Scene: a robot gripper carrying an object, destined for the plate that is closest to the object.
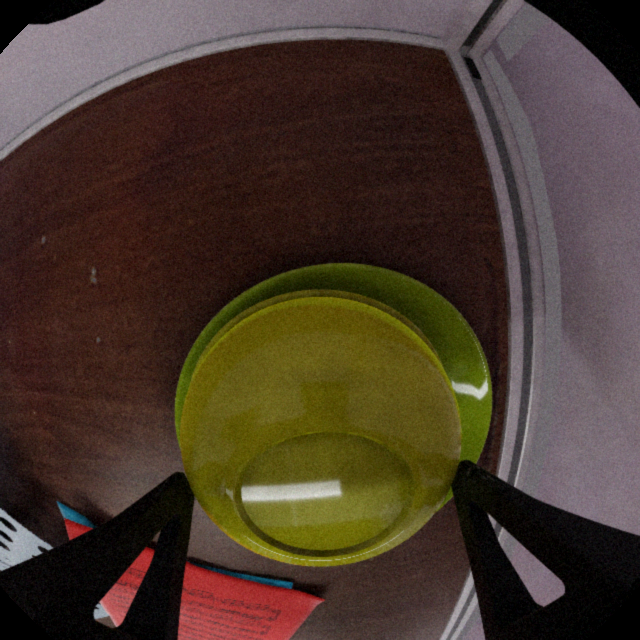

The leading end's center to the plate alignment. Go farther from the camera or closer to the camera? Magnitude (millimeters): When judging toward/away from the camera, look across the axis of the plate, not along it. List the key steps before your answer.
Leading end at (320, 428), plate at (342, 443)
Gap along the axis ≈ 2.3 mm
Pushed straight in, it lands at (320, 425)
Its miss has a component of 21.0 px closer to the camera
Scale that way ≈ 1.95 px/mm
Offset = 21.0 / 1.95 = 10.8 mm
Final answer: Farther, 10.8 mm
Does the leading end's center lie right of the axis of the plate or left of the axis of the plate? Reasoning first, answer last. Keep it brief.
Leading end at (320, 428), plate at (342, 443)
Gap along the axis ≈ 2.3 mm
Pushed straight in, it lands at (320, 425)
Its miss has a component of 19.2 px left
Scale that way ≈ 2.29 px/mm
Offset = 19.2 / 2.29 = 8.4 mm
Final answer: Left
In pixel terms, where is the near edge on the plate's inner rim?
(314, 271)
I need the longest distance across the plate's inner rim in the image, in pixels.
311 px
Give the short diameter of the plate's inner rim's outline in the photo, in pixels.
276 px
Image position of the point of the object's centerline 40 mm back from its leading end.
(324, 488)
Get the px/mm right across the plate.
2.2
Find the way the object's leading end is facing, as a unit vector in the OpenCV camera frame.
[-0.03, -0.12, 0.99]
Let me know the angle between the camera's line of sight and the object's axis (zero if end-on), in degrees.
29°
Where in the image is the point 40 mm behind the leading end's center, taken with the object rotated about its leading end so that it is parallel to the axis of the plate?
(326, 486)
